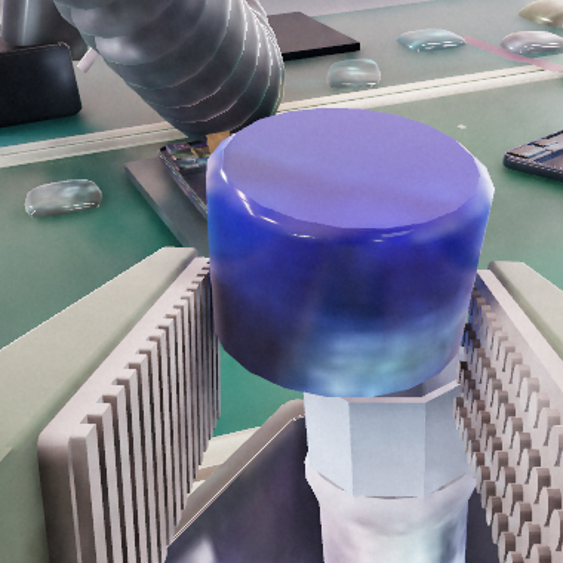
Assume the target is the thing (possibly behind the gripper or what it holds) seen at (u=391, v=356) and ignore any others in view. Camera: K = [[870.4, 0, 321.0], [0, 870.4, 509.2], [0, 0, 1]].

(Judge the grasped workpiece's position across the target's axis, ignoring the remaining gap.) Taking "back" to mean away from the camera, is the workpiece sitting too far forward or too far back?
too far forward

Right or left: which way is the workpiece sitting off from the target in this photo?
left

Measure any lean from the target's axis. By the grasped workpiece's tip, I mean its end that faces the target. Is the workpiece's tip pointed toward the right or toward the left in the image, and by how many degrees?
Toward the left, 7°

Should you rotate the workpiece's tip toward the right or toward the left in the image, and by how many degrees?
Toward the right, 7°

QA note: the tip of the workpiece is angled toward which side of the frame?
Left

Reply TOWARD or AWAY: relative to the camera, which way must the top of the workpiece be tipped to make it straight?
AWAY
